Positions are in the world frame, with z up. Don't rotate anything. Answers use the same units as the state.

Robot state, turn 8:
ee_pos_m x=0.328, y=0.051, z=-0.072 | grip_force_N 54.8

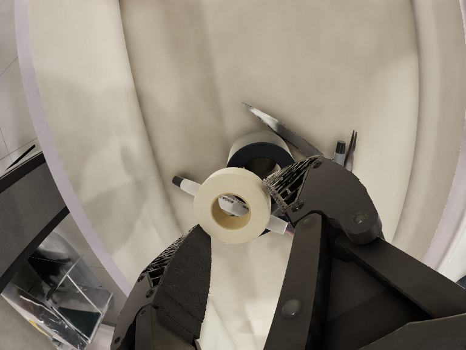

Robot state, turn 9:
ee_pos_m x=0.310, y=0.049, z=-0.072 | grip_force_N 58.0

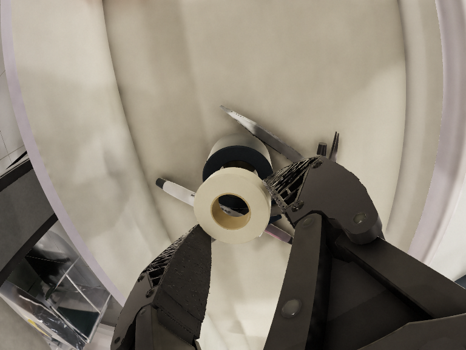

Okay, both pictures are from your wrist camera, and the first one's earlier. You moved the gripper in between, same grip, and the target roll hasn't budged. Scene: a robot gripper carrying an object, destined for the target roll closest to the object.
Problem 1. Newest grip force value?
58.0 N

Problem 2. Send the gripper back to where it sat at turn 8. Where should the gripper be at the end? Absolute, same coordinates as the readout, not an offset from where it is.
x=0.328, y=0.051, z=-0.072
